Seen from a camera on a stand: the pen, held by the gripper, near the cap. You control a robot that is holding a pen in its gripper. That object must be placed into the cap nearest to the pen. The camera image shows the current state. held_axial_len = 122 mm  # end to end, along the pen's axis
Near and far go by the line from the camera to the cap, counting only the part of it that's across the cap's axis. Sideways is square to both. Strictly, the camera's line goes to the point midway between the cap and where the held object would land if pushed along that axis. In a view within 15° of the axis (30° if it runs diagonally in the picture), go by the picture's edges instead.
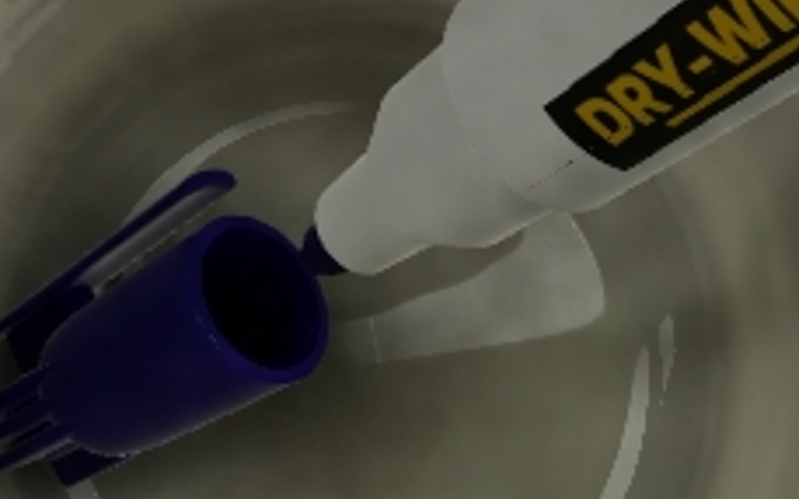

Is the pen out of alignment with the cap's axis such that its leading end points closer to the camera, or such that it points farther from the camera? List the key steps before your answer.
If it were straight, the pen would be seen about 49° from end-on
It's seen about 38° from end-on
Its back end leans 49 - 38 = 11° closer to the camera, so its leading end points farther from the camera
Answer: Farther

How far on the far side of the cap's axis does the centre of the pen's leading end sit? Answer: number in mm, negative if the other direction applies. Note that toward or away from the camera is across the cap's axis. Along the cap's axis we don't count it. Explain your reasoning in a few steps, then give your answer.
Leading end at (305, 264), cap at (262, 297)
Gap along the axis ≈ 10.7 mm
Pushed straight in, it lands at (223, 312)
Its miss has a component of 41.7 px closer to the camera
Scale that way ≈ 8.21 px/mm
Offset = 41.7 / 8.21 = 5.1 mm
Answer: -5.1

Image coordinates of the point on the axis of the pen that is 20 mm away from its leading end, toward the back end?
(458, 156)

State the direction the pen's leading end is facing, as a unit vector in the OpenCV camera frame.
[-0.59, 0.25, 0.77]

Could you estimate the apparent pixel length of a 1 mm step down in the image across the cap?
11.6

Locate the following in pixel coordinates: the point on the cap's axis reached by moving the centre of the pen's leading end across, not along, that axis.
(345, 251)
